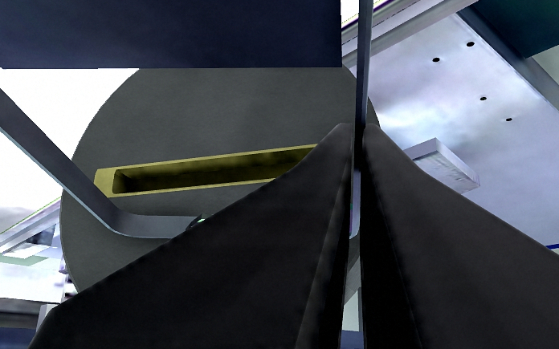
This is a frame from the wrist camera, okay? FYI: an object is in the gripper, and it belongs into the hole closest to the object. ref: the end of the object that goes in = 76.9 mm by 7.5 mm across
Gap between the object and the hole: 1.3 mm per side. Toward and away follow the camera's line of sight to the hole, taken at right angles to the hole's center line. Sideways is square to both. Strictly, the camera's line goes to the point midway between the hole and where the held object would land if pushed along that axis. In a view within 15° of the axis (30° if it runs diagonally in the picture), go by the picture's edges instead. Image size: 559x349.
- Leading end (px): (236, 230)

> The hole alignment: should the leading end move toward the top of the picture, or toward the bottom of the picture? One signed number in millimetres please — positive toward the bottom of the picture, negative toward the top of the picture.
-9.7

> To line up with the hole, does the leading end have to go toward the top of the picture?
Yes
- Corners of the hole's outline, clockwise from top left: (115, 169), (316, 146), (317, 173), (111, 194)

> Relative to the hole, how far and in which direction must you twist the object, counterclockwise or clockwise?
Twist it 2° counterclockwise.

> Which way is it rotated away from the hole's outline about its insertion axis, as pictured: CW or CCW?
CW

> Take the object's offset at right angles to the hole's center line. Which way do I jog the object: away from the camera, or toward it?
away

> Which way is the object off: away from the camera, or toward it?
toward

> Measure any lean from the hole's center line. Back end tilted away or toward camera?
toward

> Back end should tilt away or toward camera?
away
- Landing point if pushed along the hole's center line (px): (247, 237)
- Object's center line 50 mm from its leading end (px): (192, 149)
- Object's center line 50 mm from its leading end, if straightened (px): (151, 170)
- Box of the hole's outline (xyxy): [111, 146, 317, 194]
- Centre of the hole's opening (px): (210, 171)
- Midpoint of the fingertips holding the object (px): (356, 148)

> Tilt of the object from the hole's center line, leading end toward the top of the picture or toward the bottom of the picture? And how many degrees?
Down, 11°

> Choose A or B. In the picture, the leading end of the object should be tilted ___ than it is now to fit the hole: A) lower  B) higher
B
